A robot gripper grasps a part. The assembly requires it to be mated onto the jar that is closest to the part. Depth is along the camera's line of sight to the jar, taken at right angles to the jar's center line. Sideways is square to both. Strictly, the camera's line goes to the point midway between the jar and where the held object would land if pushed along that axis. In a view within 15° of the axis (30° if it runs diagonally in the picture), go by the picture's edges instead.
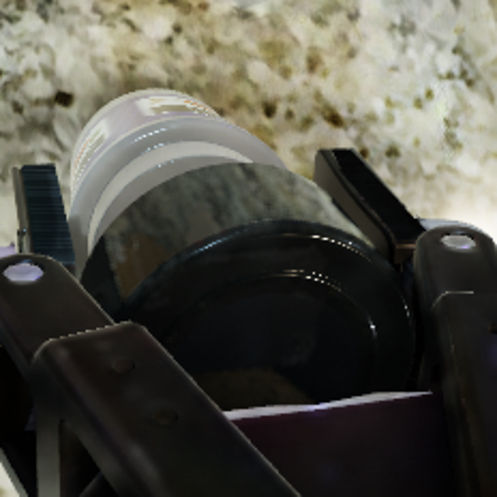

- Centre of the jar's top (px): [201, 266]
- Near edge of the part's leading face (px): [162, 181]
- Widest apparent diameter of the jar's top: 225 px
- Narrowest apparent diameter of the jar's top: 212 px
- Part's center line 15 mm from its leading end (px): [250, 354]
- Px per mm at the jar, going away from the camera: 5.6
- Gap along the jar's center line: 23.1 mm
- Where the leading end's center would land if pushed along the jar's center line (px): [205, 265]
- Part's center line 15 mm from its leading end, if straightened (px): [240, 334]
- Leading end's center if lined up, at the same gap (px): [220, 304]
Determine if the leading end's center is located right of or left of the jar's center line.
Right
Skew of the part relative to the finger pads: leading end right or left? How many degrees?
1° left
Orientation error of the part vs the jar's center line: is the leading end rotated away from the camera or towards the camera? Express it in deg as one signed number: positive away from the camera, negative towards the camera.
-14
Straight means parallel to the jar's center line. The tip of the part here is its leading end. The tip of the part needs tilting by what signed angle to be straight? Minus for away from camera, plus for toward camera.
-14°
